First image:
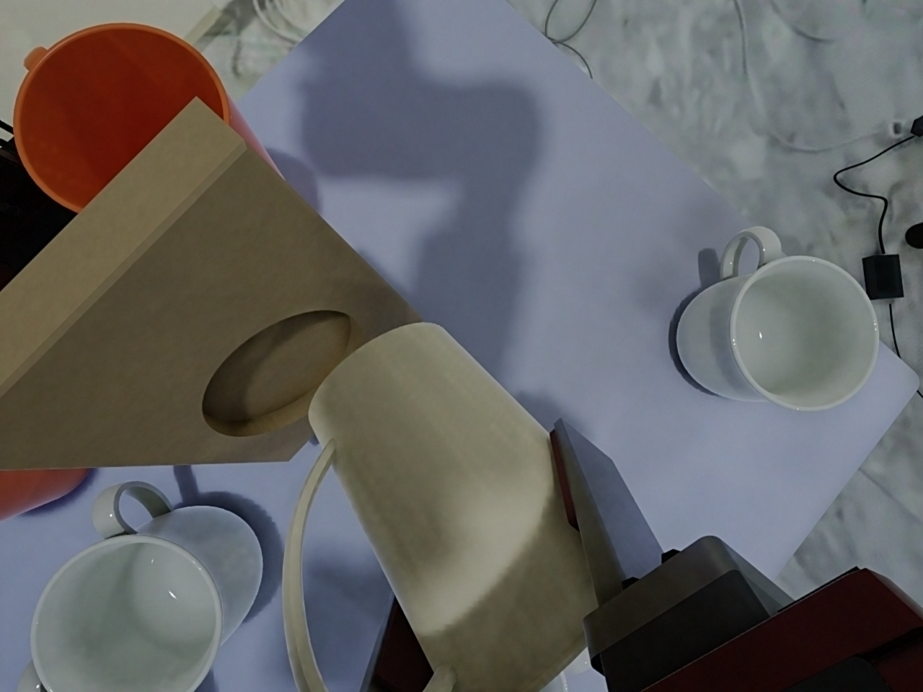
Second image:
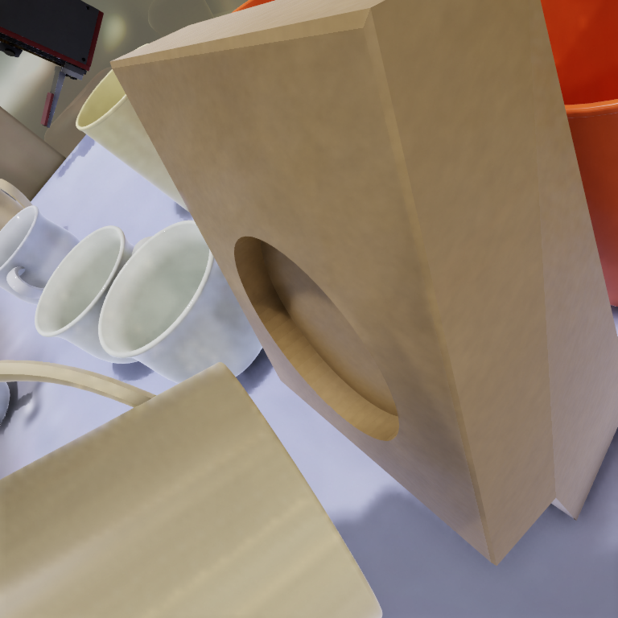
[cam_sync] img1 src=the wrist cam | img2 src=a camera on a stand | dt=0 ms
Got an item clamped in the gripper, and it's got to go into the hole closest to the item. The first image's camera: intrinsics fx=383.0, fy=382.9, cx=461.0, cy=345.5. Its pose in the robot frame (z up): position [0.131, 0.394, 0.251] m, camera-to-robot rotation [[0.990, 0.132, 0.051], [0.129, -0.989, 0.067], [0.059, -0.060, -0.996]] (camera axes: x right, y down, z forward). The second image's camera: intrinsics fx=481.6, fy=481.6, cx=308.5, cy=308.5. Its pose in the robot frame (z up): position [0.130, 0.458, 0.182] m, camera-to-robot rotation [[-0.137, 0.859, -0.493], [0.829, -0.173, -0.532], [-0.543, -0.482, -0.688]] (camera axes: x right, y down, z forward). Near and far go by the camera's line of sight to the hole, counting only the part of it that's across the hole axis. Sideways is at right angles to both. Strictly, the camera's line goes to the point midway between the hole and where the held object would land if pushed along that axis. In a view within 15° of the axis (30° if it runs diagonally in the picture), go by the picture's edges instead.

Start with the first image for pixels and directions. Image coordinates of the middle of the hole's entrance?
(294, 376)
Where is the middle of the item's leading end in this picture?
(384, 380)
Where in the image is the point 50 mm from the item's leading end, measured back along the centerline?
(454, 475)
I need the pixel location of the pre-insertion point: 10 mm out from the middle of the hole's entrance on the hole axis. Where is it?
(306, 391)
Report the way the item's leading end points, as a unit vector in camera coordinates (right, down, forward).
[-0.61, -0.69, 0.38]
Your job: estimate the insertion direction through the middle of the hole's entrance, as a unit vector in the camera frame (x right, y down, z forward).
[-0.69, -0.63, 0.35]
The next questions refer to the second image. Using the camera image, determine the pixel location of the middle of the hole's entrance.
(308, 342)
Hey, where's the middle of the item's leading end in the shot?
(294, 479)
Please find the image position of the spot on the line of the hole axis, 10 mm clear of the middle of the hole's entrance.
(281, 363)
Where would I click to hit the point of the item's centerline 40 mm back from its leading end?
(145, 587)
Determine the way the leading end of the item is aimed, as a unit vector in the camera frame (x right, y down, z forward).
[0.82, -0.51, 0.26]
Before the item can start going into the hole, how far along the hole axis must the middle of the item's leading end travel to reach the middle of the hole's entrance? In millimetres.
28 mm
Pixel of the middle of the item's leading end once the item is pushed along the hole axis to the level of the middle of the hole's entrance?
(375, 407)
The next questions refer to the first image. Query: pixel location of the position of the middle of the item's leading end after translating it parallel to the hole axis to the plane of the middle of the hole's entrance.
(347, 340)
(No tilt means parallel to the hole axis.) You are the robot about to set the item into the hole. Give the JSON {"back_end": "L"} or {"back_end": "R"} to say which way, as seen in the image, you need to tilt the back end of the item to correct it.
{"back_end": "R"}
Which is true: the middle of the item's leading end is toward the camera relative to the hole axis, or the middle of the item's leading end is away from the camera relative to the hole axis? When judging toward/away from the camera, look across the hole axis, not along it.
Away
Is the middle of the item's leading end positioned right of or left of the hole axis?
Right
